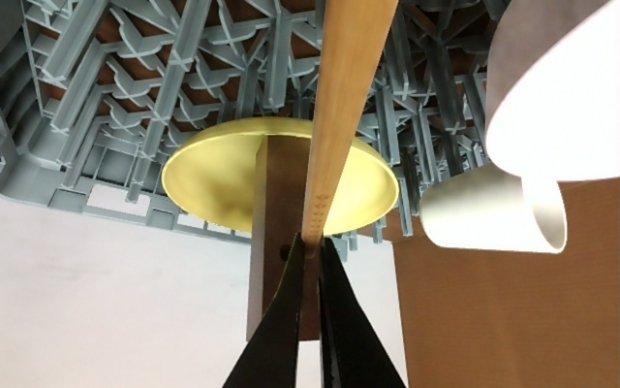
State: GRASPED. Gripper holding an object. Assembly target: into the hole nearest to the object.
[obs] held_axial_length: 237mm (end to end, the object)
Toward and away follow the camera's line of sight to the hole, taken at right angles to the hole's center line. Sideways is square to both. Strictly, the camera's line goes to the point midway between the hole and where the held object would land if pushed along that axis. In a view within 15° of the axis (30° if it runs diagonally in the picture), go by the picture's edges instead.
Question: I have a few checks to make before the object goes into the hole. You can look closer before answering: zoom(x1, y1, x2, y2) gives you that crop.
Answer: zoom(260, 220, 370, 330)
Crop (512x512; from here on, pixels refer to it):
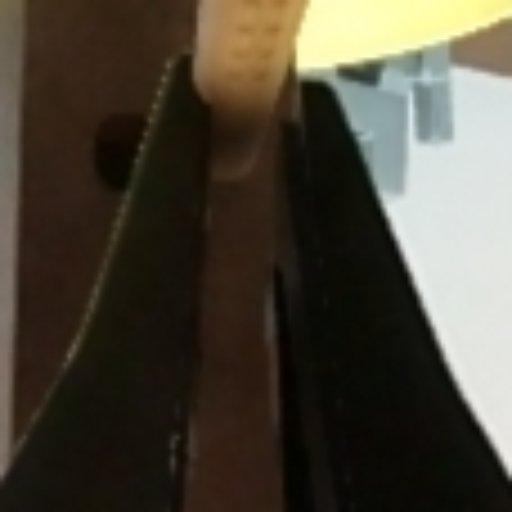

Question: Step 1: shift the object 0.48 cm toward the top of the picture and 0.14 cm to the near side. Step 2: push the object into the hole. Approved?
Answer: Not yet. Tilt the object's tail end 11 degrees toward the bottom of the picture and 18 degrees to the far side, pivoting on its leading end. Then make that move, and guide it straight in.

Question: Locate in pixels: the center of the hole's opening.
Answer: [130, 152]

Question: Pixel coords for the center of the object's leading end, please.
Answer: [221, 149]

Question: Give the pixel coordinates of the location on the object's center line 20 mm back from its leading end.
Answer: [232, 98]

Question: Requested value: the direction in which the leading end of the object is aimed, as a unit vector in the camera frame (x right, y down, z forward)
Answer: [-0.06, 0.42, 0.91]

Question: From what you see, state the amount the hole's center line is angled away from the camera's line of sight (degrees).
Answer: 24

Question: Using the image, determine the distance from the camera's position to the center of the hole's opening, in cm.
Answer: 15.6 cm

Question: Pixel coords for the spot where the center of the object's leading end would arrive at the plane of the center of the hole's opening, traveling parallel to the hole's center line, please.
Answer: [161, 183]

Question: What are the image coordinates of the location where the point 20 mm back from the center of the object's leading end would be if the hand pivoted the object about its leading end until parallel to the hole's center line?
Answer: [307, 100]
